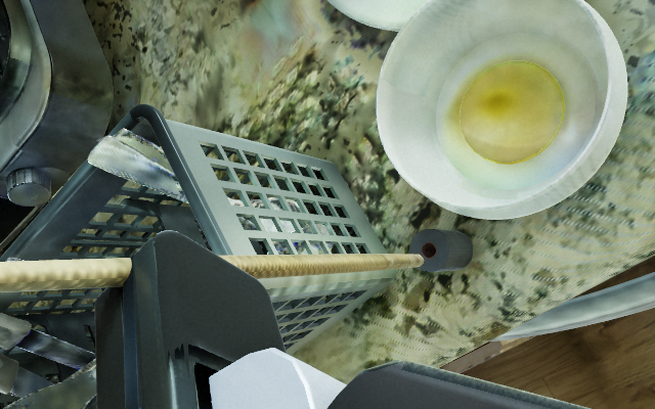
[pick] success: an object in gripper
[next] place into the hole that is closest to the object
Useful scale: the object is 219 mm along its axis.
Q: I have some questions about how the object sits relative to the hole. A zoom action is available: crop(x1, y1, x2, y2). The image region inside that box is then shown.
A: crop(360, 190, 480, 310)
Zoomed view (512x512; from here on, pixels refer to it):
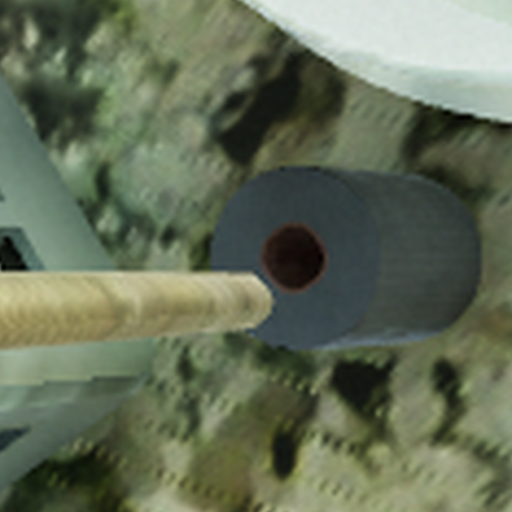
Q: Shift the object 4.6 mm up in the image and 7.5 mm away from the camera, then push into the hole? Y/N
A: No. Swing the object's tail end 13° away from the camera, pivoting on its leading end. Then make that move, and guide it straight in.
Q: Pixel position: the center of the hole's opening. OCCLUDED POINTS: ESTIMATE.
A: (293, 257)
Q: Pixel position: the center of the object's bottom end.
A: (247, 301)
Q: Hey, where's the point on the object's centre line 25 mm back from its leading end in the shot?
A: (193, 303)
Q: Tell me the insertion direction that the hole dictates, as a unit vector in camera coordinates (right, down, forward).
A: [0.54, 0.06, 0.84]
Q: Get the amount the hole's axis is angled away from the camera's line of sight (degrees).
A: 23
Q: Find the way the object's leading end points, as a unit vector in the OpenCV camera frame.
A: [0.34, 0.08, 0.94]
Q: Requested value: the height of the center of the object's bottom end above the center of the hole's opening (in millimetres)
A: 30.2
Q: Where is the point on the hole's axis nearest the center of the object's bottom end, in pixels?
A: (178, 257)
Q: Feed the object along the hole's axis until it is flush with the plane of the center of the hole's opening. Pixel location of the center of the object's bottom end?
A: (358, 297)
